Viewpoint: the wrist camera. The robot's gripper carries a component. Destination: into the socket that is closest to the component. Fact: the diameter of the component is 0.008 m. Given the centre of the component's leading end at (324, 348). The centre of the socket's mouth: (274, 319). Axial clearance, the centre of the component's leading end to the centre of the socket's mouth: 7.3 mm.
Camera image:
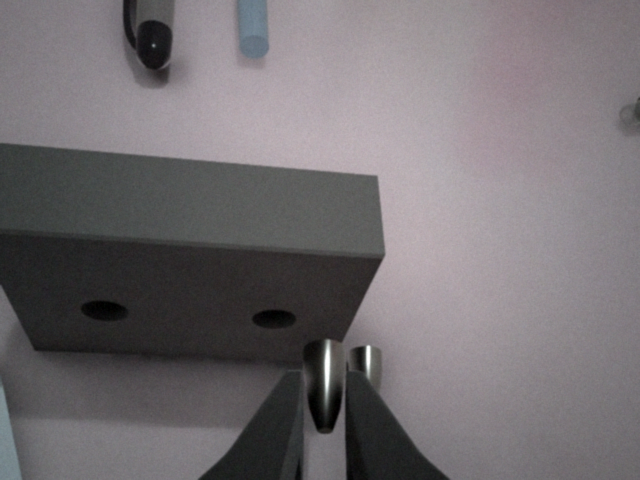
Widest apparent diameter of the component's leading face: 42 px
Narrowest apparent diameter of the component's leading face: 20 px
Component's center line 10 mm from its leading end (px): (324, 398)
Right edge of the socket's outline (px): (296, 319)
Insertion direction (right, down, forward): [-0.03, -0.84, 0.54]
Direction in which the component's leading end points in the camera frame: [-0.01, -0.79, 0.61]
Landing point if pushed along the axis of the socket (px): (323, 313)

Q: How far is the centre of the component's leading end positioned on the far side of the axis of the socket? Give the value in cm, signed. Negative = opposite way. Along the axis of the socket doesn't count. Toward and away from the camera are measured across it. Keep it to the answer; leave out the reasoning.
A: -0.25

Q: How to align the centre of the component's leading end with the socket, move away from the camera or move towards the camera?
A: Away

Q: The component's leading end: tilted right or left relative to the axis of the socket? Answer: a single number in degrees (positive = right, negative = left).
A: +1
